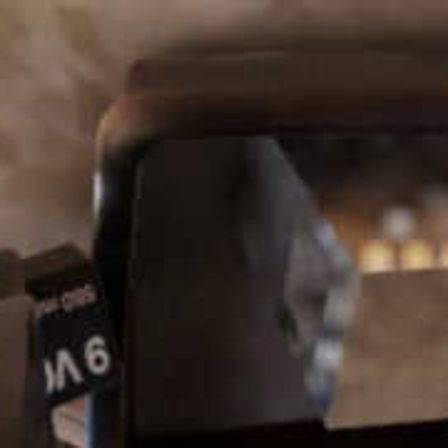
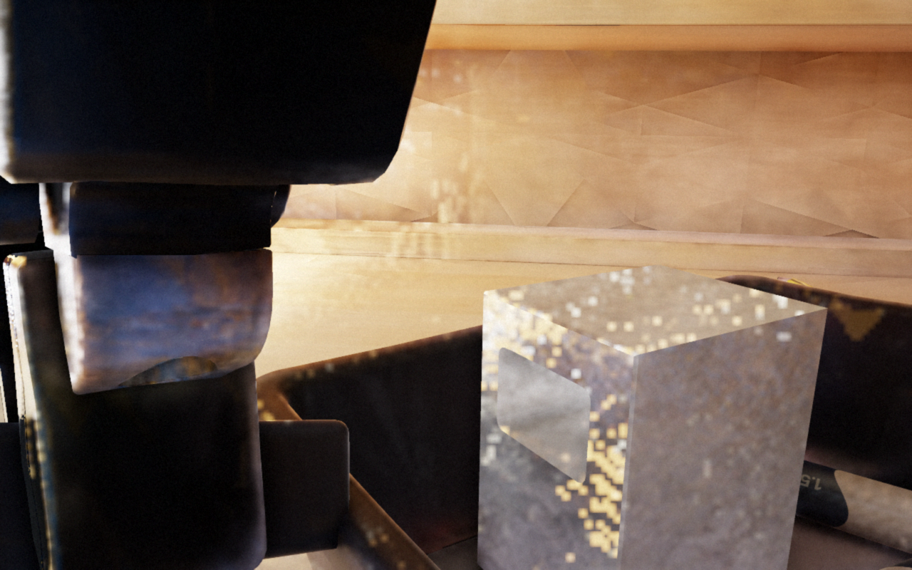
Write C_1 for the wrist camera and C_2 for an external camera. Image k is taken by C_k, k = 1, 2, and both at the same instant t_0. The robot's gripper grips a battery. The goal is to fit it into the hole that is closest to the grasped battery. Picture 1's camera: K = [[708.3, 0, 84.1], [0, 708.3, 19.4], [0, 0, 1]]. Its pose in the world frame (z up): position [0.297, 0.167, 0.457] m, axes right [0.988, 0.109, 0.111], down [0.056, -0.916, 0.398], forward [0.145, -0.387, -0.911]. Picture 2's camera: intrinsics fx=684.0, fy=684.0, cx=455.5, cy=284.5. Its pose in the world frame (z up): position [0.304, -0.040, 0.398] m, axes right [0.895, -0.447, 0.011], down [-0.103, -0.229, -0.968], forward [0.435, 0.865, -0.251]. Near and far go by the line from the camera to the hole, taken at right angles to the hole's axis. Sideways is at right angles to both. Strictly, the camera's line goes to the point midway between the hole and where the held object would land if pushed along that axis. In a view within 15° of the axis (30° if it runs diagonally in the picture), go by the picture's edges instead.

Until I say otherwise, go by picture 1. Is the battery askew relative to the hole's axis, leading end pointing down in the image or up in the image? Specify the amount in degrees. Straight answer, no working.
up, 15°
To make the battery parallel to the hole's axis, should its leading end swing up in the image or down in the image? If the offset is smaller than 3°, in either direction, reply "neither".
down
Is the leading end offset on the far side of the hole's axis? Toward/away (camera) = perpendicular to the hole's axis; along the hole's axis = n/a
yes
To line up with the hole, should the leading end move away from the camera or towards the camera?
towards
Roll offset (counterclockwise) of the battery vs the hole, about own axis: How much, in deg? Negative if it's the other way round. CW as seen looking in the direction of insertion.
24
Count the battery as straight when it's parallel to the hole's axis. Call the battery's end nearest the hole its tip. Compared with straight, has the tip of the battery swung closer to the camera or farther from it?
farther
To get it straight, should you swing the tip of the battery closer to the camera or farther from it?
closer
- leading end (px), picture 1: (99, 307)
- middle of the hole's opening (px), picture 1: (306, 281)
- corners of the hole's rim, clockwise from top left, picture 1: (299, 205), (334, 262), (314, 360), (283, 296)
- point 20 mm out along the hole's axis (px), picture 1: (218, 287)
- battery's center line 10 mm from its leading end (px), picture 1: (55, 323)
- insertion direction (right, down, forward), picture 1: [0.99, -0.03, 0.11]
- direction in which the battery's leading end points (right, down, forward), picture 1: [0.93, -0.22, 0.31]
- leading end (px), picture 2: (308, 481)
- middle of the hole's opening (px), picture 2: (539, 410)
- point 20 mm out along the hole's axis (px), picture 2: (448, 435)
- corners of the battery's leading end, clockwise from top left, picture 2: (271, 427), (354, 419), (355, 547), (269, 533)
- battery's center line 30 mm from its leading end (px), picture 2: (88, 496)
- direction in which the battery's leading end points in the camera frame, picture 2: [0.76, 0.12, 0.64]
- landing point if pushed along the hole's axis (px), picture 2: (548, 413)
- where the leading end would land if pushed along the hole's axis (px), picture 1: (305, 292)
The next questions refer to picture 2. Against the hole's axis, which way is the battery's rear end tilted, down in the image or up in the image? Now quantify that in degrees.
up, 10°
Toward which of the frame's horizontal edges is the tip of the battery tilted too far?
Toward the bottom edge
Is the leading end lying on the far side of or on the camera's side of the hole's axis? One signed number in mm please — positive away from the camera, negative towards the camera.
-2.6
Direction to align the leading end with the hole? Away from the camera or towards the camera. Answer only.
away
